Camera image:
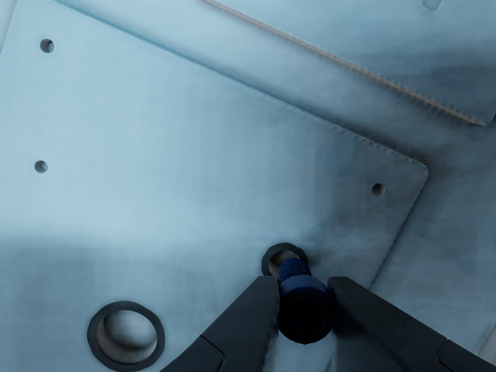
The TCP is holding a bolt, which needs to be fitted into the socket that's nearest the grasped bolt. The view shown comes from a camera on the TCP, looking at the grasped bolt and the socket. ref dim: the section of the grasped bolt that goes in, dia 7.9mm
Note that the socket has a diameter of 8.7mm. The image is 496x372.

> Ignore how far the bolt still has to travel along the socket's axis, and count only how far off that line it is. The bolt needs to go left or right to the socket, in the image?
Left

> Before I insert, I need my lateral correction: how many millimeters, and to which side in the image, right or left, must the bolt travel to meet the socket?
2 mm, left

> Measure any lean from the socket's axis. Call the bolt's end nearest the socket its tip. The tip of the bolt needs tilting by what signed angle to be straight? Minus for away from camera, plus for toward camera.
+5°

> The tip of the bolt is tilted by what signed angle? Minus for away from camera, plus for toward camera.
-5°

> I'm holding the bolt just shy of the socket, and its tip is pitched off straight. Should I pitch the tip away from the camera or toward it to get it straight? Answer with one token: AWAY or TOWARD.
TOWARD
